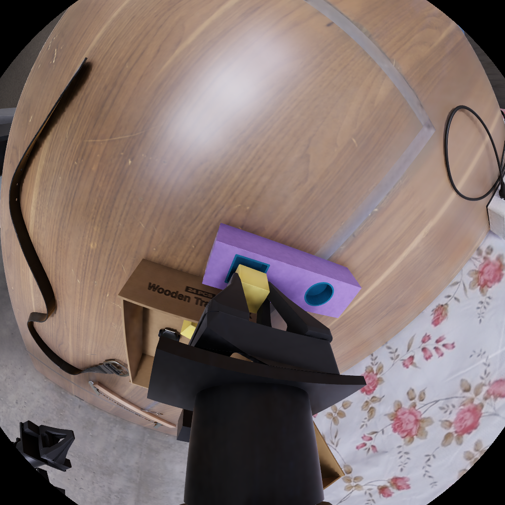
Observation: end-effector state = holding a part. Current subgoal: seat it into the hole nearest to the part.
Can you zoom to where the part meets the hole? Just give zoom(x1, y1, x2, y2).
zoom(200, 230, 300, 330)
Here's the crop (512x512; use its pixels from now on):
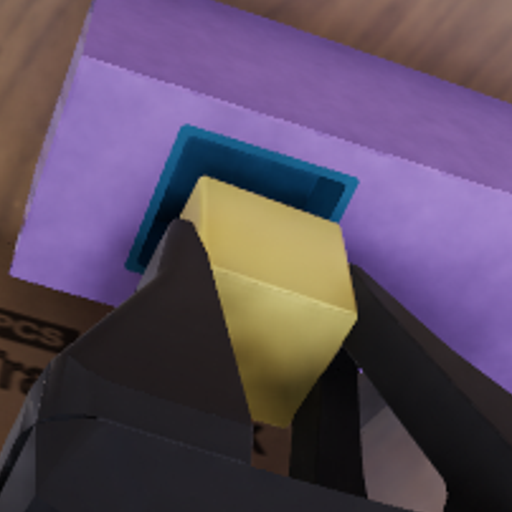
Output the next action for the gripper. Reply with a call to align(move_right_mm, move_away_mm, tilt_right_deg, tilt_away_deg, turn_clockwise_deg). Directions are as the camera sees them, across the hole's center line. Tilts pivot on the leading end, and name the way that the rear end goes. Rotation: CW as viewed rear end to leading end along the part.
align(-0.1, -4.0, -1, 1, -4)
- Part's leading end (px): (240, 256)
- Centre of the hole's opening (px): (239, 225)
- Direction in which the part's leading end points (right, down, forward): [-0.06, -0.47, 0.88]
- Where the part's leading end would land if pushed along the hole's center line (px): (240, 244)
